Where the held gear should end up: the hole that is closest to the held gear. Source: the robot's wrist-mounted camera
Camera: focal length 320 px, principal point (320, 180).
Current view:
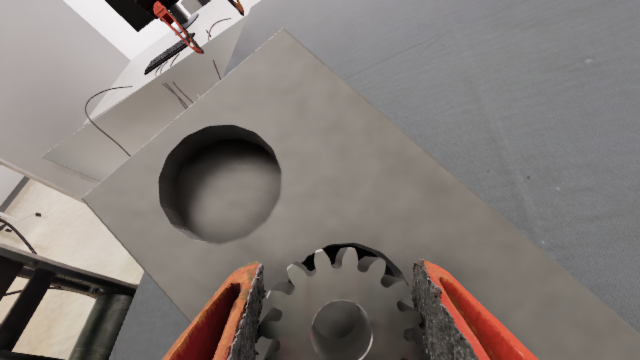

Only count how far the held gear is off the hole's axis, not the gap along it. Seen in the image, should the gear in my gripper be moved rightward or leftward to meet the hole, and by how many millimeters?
Rightward, 5.1 mm

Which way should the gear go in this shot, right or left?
It should go right.

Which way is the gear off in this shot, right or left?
It's off to the left.
